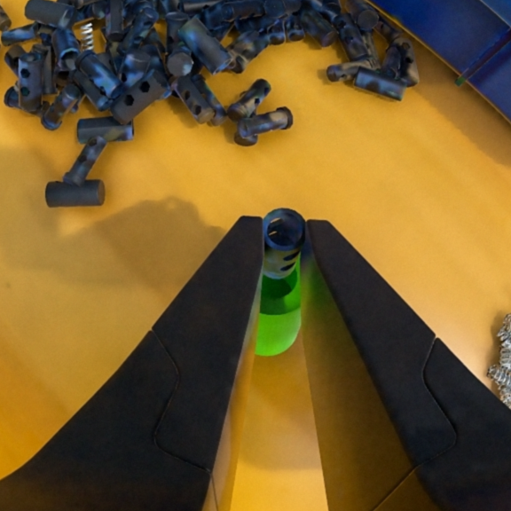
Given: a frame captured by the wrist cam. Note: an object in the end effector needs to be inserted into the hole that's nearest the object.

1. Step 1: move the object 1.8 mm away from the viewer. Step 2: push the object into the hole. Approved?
Not yet. That move goes the wrong way. Swing the object's tail end 9 degrees away from the viewer, pivoting on its leading end. Move the object 1.8 mm toward the viewer. Then slide it straight in.

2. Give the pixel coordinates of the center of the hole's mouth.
[273, 275]

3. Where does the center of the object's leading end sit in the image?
[276, 260]

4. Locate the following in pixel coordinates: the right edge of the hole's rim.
[297, 279]

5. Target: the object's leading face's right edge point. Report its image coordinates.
[295, 263]

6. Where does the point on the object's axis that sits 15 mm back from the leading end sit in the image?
[282, 235]

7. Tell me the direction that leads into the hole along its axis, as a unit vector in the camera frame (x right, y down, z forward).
[-0.08, 0.51, 0.86]

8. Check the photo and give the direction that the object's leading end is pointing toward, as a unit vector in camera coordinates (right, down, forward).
[-0.09, 0.36, 0.93]

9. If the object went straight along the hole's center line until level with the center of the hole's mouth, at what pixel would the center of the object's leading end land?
[275, 268]

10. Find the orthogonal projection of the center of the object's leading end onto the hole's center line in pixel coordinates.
[274, 268]
